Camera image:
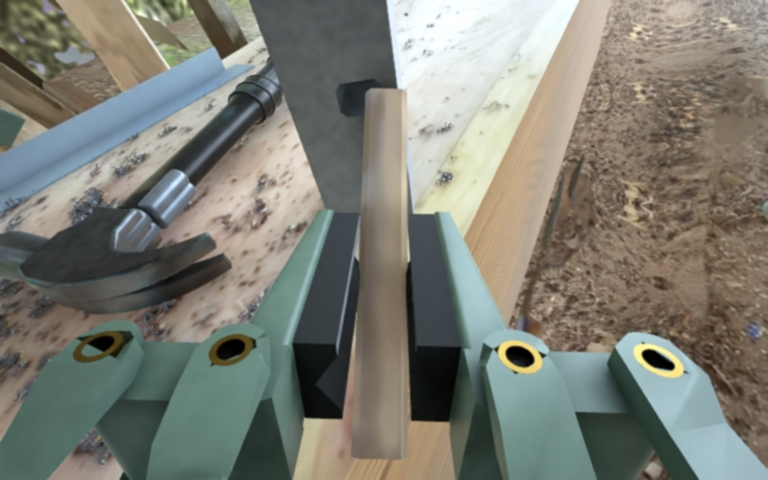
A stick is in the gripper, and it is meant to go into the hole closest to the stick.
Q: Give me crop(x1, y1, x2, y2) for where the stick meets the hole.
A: crop(260, 50, 470, 260)
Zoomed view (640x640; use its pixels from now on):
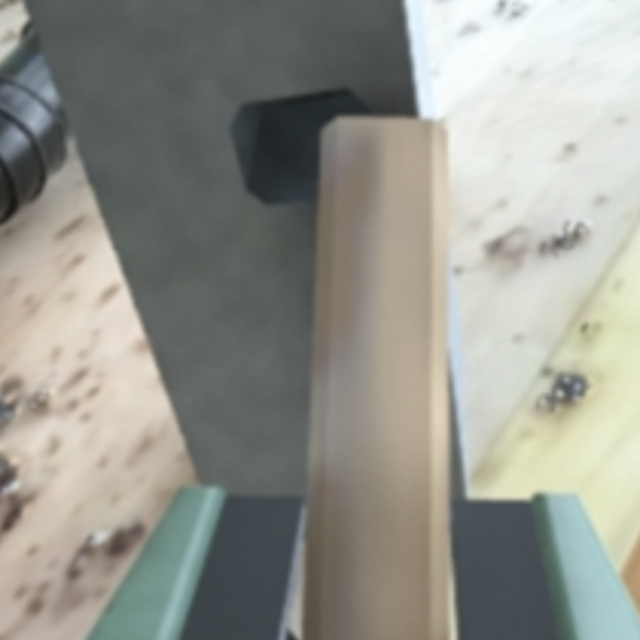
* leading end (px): [384, 149]
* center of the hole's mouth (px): [305, 149]
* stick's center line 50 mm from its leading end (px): [377, 536]
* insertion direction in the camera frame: [0.02, -0.74, 0.67]
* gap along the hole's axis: 3 mm
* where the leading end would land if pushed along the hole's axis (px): [385, 136]
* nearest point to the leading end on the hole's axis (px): [304, 162]

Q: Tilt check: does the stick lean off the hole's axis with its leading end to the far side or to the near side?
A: near side

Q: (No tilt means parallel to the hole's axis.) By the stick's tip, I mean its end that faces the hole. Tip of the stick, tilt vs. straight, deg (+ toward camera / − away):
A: 24.2°

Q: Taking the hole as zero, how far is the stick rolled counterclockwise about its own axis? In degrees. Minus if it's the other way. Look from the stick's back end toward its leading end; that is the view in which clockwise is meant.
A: -8.8

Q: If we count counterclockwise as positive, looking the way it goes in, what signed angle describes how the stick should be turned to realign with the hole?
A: 8.8°

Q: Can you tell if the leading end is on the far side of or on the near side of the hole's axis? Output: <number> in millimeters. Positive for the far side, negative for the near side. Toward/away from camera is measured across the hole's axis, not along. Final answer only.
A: -3

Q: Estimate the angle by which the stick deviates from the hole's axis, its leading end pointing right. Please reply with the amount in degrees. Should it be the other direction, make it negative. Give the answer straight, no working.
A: -2.3

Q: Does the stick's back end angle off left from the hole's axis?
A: no

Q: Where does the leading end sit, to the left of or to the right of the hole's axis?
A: right

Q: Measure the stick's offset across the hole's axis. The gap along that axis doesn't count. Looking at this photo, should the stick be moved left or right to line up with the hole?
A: It should be moved left.
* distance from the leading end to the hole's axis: 10 mm
